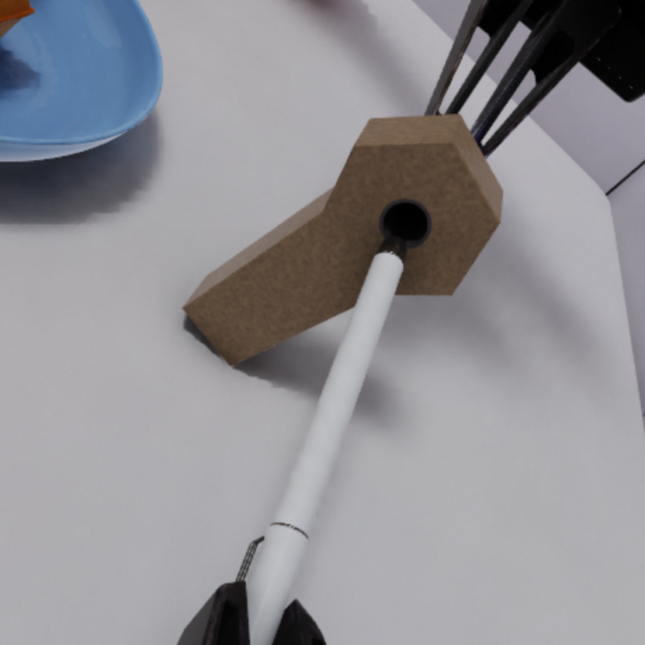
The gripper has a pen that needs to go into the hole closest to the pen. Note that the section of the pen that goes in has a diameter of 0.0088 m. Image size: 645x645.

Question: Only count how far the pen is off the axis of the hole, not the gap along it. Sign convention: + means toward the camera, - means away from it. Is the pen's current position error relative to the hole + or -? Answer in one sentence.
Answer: The error is -.
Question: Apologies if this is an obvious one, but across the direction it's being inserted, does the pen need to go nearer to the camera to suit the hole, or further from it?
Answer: nearer
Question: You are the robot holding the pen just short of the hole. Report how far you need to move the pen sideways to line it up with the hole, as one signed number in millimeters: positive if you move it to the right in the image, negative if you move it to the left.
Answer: +0.8 mm
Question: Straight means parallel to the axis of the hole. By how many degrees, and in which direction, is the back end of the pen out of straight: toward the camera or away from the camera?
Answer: 21°, away from the camera
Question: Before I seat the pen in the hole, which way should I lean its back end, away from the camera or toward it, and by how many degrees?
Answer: Toward the camera, by 21 degrees.
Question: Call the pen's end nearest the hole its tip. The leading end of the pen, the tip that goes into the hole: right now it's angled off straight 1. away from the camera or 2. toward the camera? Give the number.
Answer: 2
